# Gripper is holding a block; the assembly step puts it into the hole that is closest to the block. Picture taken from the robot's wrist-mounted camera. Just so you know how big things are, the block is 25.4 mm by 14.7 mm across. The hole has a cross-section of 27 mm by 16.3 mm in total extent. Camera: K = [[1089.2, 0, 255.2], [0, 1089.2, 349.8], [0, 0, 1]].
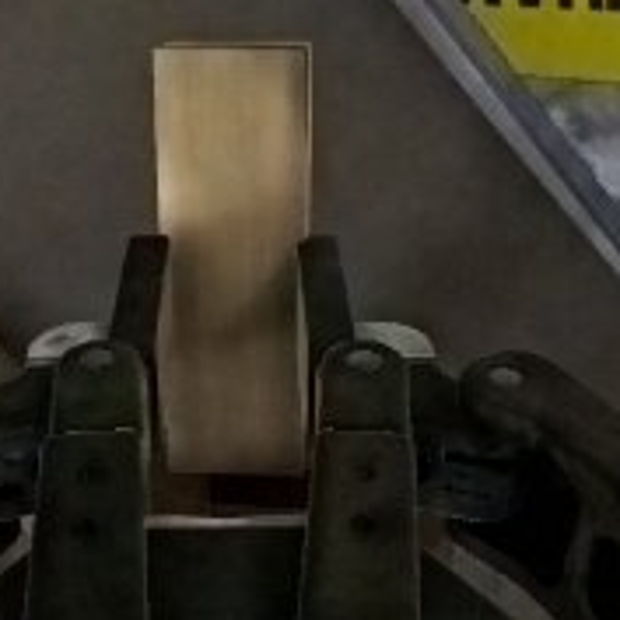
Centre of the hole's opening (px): (271, 486)
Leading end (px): (239, 458)
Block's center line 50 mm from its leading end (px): (236, 199)
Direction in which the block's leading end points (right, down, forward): [0.01, 0.94, 0.33]
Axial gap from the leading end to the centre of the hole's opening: 3.4 mm
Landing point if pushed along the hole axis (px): (239, 474)
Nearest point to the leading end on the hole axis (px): (272, 470)
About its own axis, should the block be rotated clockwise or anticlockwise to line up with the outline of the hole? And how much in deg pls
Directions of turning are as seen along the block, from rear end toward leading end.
Clockwise, 3°
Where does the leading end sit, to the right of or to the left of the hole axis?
Left
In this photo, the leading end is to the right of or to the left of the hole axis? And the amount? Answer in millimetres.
Left, 6.2 mm
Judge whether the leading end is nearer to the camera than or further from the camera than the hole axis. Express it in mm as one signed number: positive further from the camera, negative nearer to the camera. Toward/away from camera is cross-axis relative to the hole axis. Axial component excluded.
4.9
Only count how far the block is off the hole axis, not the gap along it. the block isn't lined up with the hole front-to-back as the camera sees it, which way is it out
back, away from the camera
